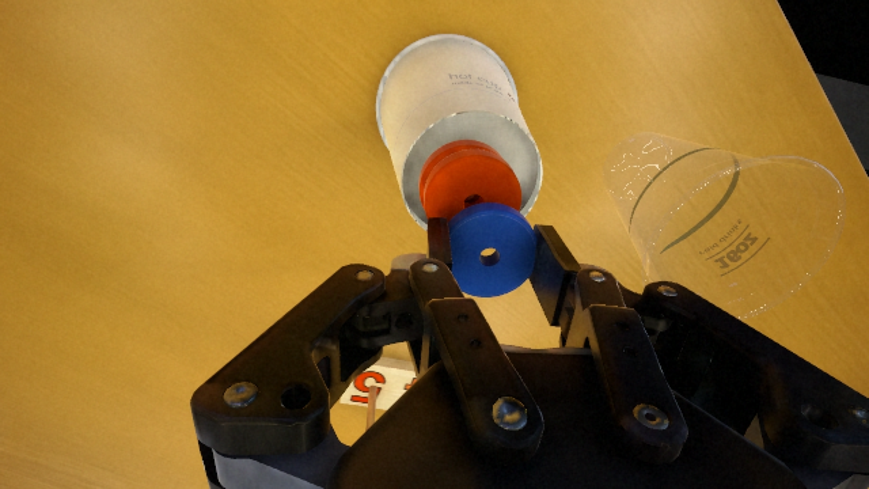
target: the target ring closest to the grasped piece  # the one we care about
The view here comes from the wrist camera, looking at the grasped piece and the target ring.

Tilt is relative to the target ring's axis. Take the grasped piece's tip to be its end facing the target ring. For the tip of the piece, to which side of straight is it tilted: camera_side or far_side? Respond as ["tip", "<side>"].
["tip", "far_side"]

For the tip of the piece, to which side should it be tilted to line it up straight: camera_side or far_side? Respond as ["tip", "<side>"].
["tip", "camera_side"]

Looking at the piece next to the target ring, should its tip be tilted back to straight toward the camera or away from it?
Its tip should be tilted back toward the camera.

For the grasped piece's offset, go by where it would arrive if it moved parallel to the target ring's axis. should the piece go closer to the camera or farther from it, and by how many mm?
closer to the camera, 17.5 mm

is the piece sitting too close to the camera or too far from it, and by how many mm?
too far from the camera, 17.5 mm

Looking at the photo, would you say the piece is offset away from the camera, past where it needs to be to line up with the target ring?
Yes
